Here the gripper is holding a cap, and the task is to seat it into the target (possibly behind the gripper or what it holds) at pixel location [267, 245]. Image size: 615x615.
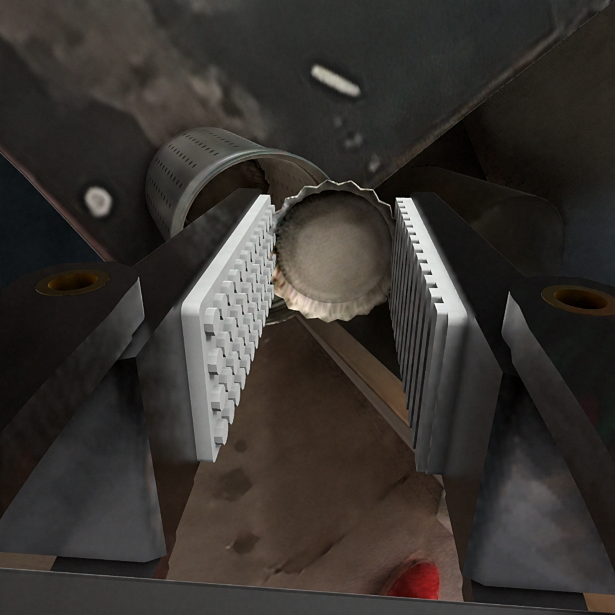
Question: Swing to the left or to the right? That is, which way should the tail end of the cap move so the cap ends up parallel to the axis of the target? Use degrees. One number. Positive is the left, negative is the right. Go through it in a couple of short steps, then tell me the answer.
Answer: Leading end at x=333, y=247
10 mm back along its center line: x=332, y=262
If it were straight, that would be at x=356, y=263
The difference has a component of 21.8 px to the left
At about 4.71 px/mm, that's 21.8 / 4.71 = 4.6 mm
Its tail end leans asin(4.6 / 10) = 27° that way, so its leading end points to the right
Answer: -27
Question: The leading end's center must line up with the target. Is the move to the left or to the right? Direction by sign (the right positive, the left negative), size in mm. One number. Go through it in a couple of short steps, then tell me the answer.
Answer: Leading end at x=333, y=247, target at x=267, y=245
Gap along the axis ≈ 5.4 mm
Pushed straight in, it lands at x=322, y=239
Its miss has a component of 55.2 px to the right
Scale that way ≈ 4.39 px/mm
Offset = 55.2 / 4.39 = 12.6 mm
Answer: -12.6
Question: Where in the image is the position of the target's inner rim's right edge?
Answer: x=346, y=234
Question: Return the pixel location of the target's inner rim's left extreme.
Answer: x=178, y=257
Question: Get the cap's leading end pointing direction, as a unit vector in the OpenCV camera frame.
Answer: [0.07, -0.40, 0.91]
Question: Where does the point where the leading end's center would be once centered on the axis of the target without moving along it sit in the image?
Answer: x=276, y=253
